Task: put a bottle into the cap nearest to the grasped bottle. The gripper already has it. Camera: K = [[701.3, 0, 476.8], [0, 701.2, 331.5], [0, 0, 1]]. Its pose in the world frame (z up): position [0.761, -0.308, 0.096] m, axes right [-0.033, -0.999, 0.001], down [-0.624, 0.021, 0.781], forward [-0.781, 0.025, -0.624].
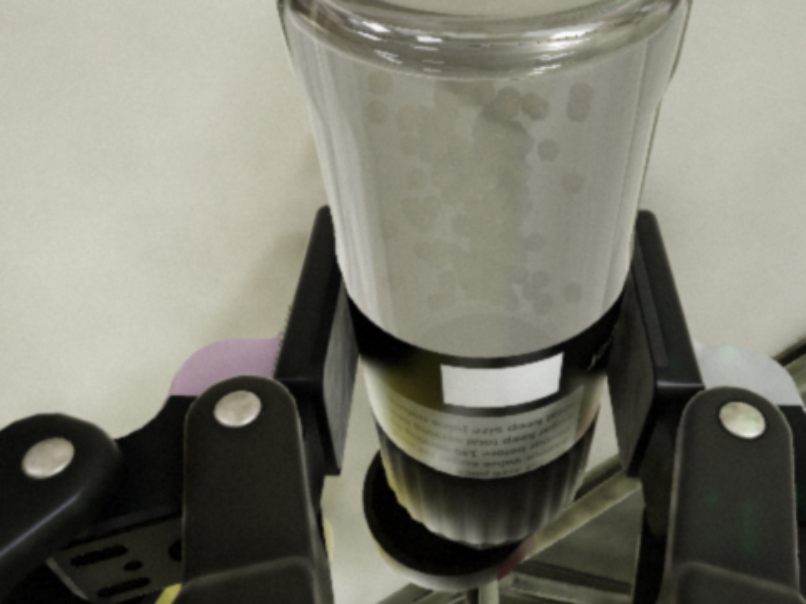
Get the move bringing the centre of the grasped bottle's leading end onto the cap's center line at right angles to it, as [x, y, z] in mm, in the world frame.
[0.0, 8.0, -0.3]
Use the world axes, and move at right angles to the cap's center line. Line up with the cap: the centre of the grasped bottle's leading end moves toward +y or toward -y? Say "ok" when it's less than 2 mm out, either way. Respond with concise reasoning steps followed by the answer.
Move to the right ≈ -8.0 mm, along [0.00, -1.00, -0.09]
Move away from the viewer ≈ 1.0 mm, along [-0.01, 0.09, -1.00]
y: -8.0 × -1.0 + 1.0 × 0.09 = 8.1 mm
=> +y
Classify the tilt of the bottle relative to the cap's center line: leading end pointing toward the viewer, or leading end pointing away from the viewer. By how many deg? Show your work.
If it were straight, the bottle would be seen about 28° from end-on
It's seen about 28° from end-on
Its tail end leans 28 - 28 = 0°
=> 0°
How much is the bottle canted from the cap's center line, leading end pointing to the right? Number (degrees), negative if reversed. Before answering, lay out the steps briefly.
Leading end at [485, 472]
50 mm back along its center line: [484, 328]
If it were straight, that would be at [478, 331]
The difference has a component of 6.6 px to the right
At about 5.95 px/mm, that's 6.6 / 5.95 = 1.1 mm
Its tail end leans asin(1.1 / 50) = 1° that way, so its leading end points to the left
=> -1
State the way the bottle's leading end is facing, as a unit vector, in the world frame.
[-1.00, 0.02, 0.02]
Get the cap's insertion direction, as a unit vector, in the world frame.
[-1.00, 0.00, 0.01]
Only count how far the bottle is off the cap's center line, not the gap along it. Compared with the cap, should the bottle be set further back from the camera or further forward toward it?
Further back
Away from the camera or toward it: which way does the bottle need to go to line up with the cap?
away
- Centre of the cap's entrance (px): [451, 487]
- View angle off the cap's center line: 27°
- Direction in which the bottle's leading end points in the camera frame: [0.01, 0.64, 0.77]
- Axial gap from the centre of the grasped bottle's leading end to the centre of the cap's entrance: 7.8 mm
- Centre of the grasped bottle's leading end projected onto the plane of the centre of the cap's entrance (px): [486, 488]
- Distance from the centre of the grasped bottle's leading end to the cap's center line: 8.0 mm
